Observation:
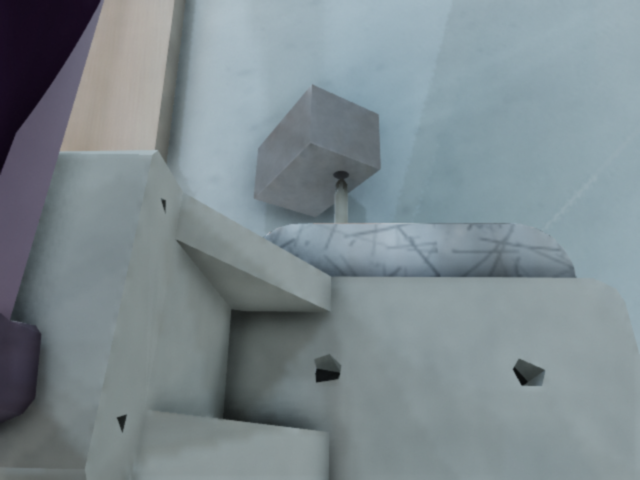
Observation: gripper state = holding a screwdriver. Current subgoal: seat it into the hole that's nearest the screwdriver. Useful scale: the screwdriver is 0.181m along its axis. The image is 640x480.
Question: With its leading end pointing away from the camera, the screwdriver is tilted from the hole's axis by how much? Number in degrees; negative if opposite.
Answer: 1
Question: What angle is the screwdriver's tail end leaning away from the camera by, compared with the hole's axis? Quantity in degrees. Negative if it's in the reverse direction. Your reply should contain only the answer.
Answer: -1
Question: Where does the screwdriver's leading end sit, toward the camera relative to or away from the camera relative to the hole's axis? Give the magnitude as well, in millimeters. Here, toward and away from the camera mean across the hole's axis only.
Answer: toward, 0.3 mm
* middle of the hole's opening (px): [341, 175]
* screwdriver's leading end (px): [341, 179]
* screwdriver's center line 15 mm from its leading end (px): [341, 211]
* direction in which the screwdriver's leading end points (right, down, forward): [0.03, -0.90, 0.44]
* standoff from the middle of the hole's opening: 2.1 mm
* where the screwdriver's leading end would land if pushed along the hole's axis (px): [341, 174]
